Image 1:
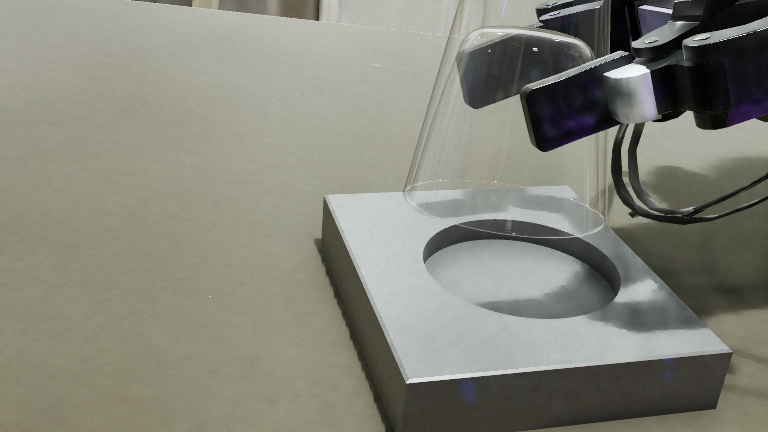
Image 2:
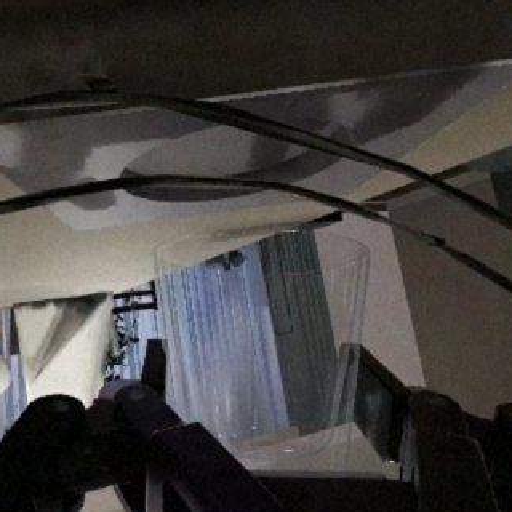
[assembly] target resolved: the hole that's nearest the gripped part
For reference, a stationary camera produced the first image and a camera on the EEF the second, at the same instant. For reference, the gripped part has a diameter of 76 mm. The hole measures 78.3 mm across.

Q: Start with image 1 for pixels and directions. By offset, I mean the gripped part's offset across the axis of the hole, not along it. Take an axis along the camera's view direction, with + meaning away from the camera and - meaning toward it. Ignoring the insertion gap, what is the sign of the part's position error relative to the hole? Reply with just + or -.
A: -
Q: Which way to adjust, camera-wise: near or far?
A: Far.
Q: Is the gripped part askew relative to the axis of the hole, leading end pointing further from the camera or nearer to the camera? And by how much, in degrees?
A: Nearer, 11°
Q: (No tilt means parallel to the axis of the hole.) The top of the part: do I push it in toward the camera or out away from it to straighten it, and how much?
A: In toward the camera, 11 degrees
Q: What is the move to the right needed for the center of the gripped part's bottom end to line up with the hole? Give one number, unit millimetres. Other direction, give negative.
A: 10
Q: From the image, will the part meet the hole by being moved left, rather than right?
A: No
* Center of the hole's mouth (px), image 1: (520, 264)
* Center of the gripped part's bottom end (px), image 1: (503, 206)
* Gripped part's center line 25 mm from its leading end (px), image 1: (513, 140)
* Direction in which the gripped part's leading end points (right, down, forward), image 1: [-0.11, 0.95, 0.28]
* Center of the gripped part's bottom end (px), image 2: (256, 256)
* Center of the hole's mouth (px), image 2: (233, 169)
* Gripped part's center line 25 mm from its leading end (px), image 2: (256, 326)
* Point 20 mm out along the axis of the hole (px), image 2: (242, 226)
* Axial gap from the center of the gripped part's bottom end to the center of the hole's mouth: 29 mm
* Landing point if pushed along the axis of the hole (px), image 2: (243, 179)
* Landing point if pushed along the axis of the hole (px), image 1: (493, 273)
